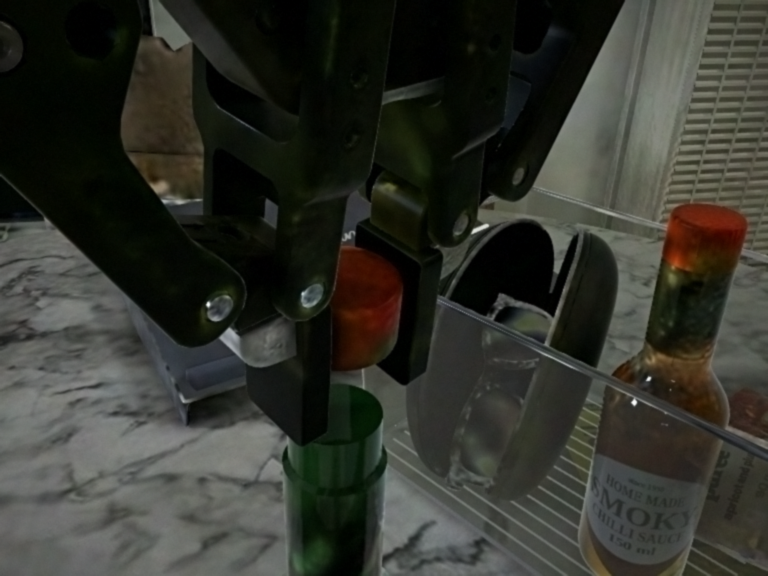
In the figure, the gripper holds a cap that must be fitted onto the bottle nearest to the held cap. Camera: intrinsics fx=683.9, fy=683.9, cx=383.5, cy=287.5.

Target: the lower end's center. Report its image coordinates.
(340, 332)
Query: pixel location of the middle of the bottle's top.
(334, 412)
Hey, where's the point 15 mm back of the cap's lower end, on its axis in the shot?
(342, 278)
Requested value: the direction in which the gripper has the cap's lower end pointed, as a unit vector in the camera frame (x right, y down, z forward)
[-0.07, 0.80, 0.60]
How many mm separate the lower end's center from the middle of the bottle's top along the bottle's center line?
20.3 mm
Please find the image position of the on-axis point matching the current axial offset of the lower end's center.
(334, 339)
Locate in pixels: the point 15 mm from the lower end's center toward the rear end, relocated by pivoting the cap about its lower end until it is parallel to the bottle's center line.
(339, 272)
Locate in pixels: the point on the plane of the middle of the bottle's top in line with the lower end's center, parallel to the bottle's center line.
(340, 404)
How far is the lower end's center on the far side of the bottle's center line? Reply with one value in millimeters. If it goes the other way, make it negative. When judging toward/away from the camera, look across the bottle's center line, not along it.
+3.1
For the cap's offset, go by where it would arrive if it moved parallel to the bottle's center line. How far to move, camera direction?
3.1 mm toward the camera.
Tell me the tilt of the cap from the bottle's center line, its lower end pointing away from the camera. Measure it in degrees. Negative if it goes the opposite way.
+8
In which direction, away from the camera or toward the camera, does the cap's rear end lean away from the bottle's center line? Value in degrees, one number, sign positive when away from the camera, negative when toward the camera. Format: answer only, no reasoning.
-8
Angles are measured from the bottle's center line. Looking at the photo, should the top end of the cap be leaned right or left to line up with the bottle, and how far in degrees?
Left, 2°
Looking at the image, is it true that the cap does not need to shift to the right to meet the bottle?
Yes
